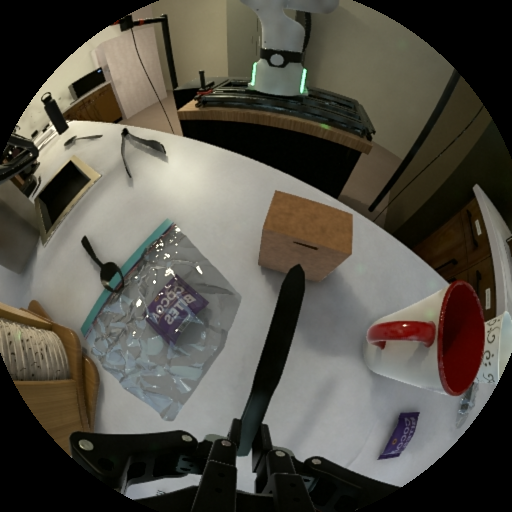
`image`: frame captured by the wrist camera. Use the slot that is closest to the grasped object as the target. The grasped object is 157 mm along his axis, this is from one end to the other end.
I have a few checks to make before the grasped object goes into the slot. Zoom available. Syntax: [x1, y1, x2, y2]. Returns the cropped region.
[200, 180, 380, 360]
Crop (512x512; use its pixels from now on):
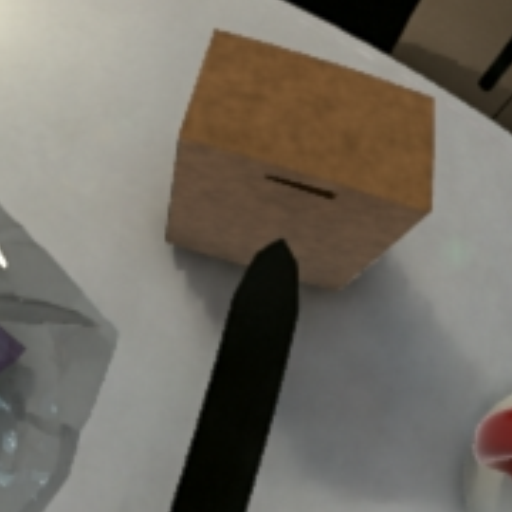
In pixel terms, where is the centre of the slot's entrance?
(300, 187)
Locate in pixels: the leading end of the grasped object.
(281, 237)
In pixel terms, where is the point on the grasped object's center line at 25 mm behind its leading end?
(255, 343)
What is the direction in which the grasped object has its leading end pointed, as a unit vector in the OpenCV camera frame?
[0.28, -0.93, 0.24]
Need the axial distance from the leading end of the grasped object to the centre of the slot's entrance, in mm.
18.3
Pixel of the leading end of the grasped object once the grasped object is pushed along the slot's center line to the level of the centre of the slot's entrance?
(295, 172)
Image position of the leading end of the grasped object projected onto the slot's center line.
(287, 251)
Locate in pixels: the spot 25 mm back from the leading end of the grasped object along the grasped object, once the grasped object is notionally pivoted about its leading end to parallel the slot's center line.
(258, 340)
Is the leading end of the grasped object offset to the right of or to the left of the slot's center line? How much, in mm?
2.0 mm left
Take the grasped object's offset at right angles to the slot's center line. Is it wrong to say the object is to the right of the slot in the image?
Yes
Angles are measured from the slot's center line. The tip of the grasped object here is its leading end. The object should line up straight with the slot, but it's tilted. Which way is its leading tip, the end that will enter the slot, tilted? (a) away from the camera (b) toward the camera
b
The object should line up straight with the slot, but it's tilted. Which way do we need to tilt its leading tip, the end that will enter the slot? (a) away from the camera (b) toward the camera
a
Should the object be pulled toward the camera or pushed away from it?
pushed
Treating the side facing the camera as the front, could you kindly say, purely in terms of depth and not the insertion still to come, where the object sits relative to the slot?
In front of it
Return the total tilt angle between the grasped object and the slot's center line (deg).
10
